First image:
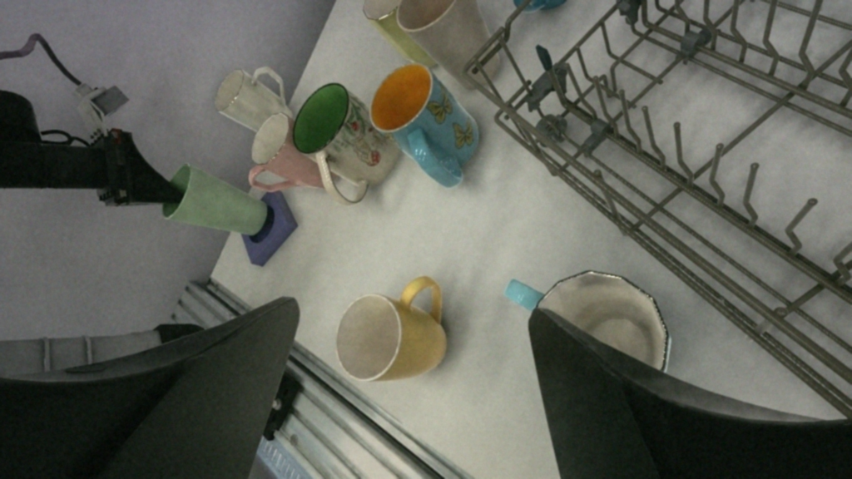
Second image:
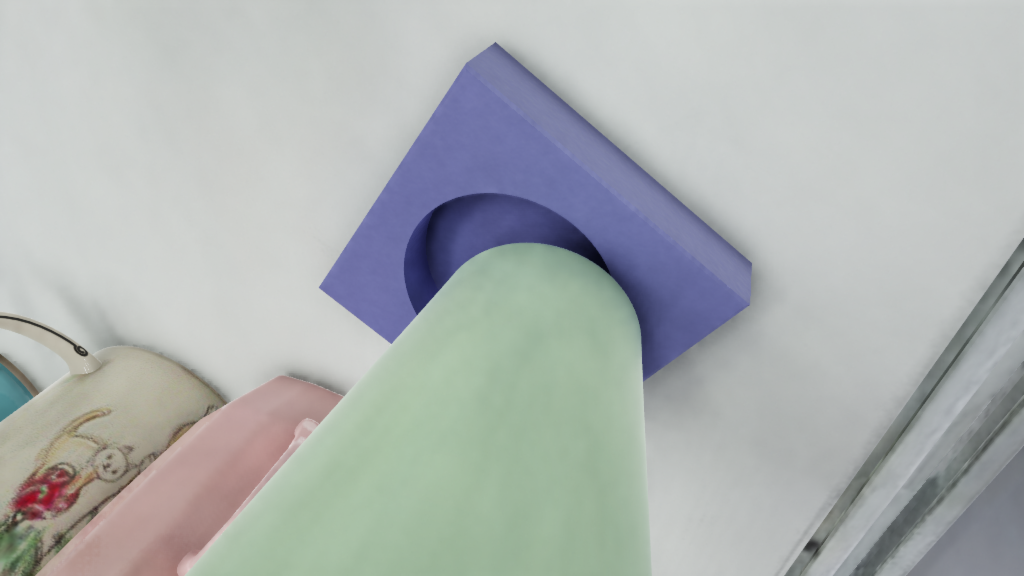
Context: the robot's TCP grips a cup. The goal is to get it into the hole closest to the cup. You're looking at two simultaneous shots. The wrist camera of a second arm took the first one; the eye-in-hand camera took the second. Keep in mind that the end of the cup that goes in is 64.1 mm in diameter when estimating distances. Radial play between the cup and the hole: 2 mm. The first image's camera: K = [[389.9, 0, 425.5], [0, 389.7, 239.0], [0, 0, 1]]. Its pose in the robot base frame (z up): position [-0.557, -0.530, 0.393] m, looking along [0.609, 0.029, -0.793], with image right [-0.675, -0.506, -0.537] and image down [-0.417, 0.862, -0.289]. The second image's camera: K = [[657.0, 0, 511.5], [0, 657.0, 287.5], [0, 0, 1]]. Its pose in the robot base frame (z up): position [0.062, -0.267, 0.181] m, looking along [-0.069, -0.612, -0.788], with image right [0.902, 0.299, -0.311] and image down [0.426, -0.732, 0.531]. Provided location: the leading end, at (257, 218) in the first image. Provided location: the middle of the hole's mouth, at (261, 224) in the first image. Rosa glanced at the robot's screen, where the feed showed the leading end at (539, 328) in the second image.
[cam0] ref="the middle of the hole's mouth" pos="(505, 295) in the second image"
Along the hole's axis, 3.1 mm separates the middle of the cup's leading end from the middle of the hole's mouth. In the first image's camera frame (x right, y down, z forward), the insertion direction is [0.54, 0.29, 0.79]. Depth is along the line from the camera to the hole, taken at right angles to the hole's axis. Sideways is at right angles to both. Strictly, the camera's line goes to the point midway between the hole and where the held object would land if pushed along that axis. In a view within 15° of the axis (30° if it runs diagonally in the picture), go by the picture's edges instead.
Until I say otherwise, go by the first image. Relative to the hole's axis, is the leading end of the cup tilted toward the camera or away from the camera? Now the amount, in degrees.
Toward, 4°
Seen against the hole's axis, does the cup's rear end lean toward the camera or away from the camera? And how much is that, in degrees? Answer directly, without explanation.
Away, 4°
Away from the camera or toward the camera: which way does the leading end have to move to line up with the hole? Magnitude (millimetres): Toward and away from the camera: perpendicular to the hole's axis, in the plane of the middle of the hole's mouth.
Toward, 12 mm
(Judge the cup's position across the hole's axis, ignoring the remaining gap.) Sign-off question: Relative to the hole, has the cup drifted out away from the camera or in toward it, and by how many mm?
Out away from the camera, 12 mm
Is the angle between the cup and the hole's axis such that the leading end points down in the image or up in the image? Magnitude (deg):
Up, 1°
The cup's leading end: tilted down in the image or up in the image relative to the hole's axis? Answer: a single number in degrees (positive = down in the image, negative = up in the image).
-1
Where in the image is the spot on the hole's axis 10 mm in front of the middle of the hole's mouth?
(256, 222)
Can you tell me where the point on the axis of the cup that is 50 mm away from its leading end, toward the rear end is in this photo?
(229, 208)
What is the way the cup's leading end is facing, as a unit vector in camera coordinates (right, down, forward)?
[0.59, 0.28, 0.75]
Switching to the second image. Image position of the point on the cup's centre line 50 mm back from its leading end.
(495, 448)
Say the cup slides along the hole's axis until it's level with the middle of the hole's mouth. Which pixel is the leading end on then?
(542, 322)
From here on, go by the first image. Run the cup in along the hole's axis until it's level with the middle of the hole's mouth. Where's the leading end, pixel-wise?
(258, 219)
